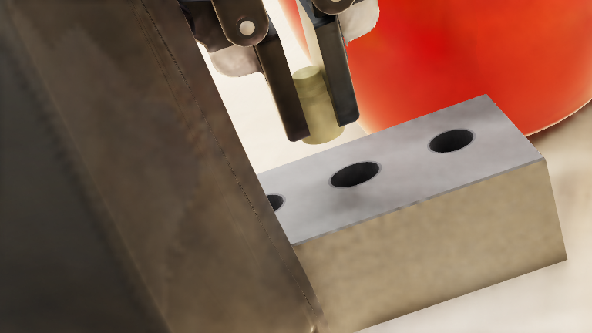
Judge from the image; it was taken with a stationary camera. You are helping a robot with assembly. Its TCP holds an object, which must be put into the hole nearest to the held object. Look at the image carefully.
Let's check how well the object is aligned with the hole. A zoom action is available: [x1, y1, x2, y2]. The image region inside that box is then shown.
[240, 30, 400, 190]
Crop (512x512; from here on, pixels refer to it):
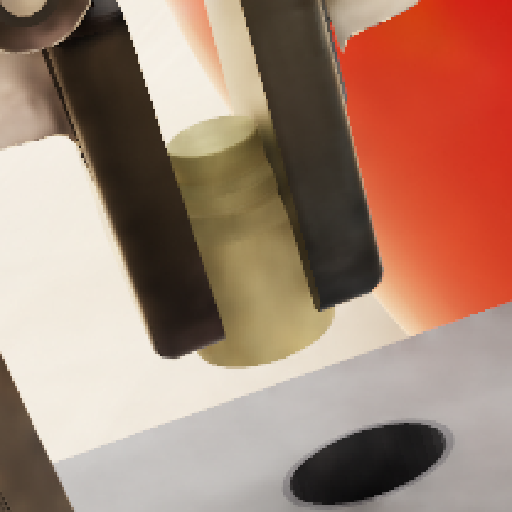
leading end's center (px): (266, 335)
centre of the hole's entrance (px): (367, 463)
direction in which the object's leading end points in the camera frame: [0.25, 0.80, 0.54]
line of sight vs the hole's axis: 62.4 degrees
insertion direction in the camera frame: [0.32, 0.84, 0.43]
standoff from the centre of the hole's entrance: 12.5 mm
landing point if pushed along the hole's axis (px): (305, 446)
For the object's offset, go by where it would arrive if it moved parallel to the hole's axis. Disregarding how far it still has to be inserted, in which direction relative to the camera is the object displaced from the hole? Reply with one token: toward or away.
away
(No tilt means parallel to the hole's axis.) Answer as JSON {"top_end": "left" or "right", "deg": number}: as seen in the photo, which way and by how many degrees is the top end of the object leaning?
{"top_end": "right", "deg": 2.9}
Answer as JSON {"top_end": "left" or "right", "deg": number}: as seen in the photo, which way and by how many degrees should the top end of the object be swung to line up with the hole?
{"top_end": "left", "deg": 2.9}
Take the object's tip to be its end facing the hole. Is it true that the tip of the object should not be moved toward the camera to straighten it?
No
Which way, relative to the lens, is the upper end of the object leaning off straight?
Toward the lens
